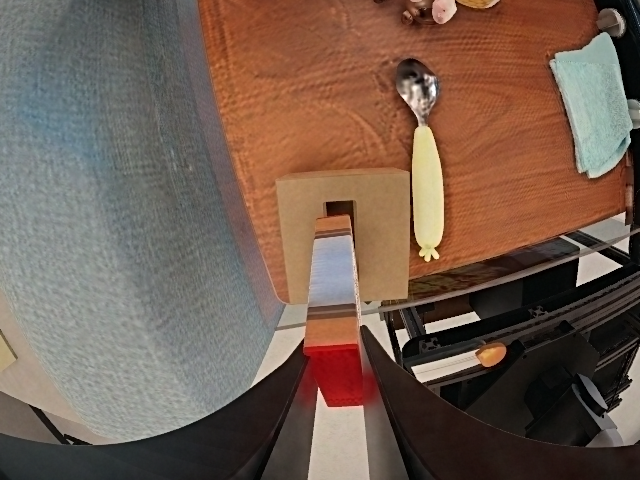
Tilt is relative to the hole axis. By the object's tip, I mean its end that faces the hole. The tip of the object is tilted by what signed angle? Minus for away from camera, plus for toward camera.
+19°

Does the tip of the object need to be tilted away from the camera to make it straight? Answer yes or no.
yes

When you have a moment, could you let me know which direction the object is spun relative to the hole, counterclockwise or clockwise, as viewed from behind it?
Counterclockwise

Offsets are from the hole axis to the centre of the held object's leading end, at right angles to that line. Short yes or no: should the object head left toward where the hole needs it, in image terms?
No

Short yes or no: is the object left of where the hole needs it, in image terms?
Yes

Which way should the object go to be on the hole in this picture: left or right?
right

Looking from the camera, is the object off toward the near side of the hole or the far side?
Far side

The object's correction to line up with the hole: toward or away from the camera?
Toward

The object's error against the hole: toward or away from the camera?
Away

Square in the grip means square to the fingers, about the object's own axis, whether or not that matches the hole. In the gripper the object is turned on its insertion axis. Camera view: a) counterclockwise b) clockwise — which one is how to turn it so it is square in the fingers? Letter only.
b

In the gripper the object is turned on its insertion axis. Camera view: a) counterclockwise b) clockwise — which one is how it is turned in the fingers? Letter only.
a
